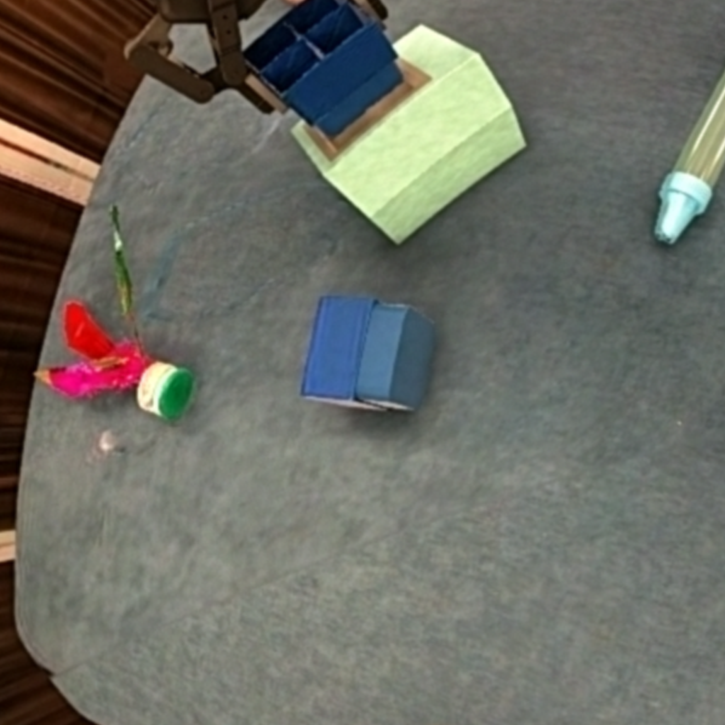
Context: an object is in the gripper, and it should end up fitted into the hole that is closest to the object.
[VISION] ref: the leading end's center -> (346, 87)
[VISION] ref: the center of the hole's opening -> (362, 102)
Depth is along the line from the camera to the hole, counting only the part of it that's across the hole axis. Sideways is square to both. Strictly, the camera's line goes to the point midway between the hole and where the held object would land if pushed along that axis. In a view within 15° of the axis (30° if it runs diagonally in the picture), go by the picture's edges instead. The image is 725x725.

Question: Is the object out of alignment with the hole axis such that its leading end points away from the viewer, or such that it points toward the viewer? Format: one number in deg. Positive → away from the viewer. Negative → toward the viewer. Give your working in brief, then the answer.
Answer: If it were straight, the object would be seen about 67° from end-on
It's seen about 47° from end-on
Its back end leans 67 - 47 = 20° toward the viewer, so its leading end points away from the viewer
Final answer: +20
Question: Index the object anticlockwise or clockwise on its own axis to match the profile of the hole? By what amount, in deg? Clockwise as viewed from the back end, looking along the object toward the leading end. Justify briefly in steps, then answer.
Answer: Across its leading end, its midline runs from (309, 119) to (385, 57)
Matched to the hole, that would run from (308, 119) to (385, 57)
So it's rolled about 1° anticlockwise
Final answer: Clockwise, 1°
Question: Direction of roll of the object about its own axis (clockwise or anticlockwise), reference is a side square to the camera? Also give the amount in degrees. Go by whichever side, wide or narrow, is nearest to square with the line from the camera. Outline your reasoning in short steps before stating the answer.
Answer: Across its leading end, its midline runs from (309, 119) to (385, 57)
Square to the camera, that would run from (307, 118) to (386, 58)
So it's rolled about 4° anticlockwise
Final answer: Anticlockwise, 4°
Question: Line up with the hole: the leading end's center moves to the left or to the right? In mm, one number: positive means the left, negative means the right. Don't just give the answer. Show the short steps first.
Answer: Leading end at (346, 87), hole at (362, 102)
Gap along the axis ≈ 14.9 mm
Pushed straight in, it lands at (359, 101)
Its miss has a component of 1.4 px to the left
Scale that way ≈ 1.62 px/mm
Offset = 1.4 / 1.62 = 0.9 mm
Final answer: -0.9
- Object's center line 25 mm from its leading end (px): (329, 66)
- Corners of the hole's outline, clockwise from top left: (309, 122), (387, 58), (422, 82), (335, 153)
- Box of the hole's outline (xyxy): [309, 58, 422, 153]
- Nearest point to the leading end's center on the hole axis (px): (349, 87)
